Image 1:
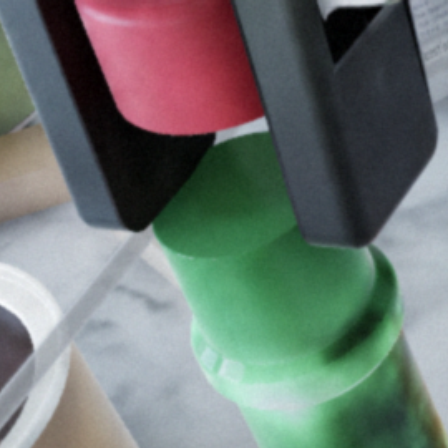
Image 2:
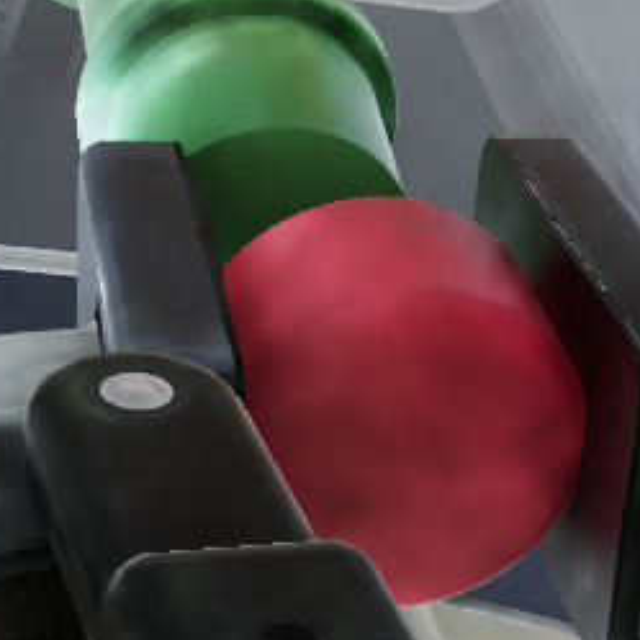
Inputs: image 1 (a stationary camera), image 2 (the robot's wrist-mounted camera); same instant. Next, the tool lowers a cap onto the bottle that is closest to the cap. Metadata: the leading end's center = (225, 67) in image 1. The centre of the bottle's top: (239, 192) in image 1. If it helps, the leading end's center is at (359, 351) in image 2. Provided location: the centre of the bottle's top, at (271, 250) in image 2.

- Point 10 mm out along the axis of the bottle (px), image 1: (208, 123)
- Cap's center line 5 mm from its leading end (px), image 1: (212, 27)
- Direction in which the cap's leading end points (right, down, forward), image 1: [0.23, 0.72, 0.65]
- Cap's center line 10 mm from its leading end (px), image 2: (392, 431)
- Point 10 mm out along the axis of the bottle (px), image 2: (291, 327)
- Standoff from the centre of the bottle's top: 15.9 mm
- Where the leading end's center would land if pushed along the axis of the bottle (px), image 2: (321, 225)
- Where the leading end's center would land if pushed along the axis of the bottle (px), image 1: (274, 180)
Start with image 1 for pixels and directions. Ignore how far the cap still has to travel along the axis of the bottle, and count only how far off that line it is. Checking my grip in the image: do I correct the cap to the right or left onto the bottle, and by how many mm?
Left, 4.1 mm
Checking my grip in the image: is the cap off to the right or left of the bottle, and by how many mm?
Right, 4.1 mm
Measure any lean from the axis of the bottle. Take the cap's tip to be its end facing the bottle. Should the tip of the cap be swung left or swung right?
It should be swung right.
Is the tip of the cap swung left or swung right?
It's swung left.
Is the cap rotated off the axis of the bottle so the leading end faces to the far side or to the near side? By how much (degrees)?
Near side, 2°
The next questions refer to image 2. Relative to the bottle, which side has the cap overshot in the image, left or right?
Right
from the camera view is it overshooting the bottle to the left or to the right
to the right
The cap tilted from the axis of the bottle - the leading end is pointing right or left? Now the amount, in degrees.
Left, 3°
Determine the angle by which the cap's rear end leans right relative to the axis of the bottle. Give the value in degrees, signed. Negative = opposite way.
3
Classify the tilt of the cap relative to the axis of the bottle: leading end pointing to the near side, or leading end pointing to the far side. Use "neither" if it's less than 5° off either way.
neither
